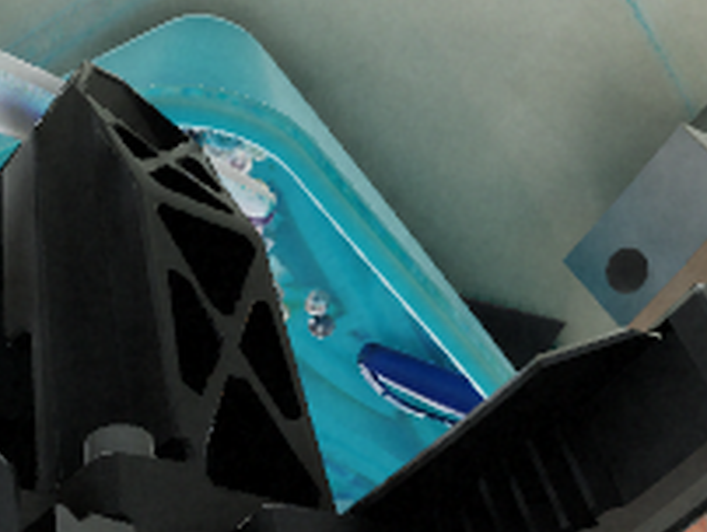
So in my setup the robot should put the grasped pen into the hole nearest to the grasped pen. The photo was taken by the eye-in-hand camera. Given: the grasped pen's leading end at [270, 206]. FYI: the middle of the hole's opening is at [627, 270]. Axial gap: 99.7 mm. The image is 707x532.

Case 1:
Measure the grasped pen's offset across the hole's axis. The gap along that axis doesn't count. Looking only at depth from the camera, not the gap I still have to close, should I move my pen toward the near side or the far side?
Toward the near side.

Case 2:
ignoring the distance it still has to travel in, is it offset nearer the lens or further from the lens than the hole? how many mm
further from the lens, 8.5 mm

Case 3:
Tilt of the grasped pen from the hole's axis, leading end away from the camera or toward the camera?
Toward

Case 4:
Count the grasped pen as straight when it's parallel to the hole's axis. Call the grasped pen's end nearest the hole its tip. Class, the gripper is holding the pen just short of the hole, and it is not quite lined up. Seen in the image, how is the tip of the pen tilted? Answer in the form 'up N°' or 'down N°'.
down 8°

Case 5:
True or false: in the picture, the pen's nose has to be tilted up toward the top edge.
True
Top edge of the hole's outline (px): [631, 247]
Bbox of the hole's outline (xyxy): [605, 247, 648, 293]
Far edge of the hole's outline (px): [606, 267]
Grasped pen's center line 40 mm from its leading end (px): [34, 106]
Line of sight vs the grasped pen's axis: 56 deg
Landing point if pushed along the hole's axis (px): [592, 264]
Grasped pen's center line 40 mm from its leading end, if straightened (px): [48, 151]
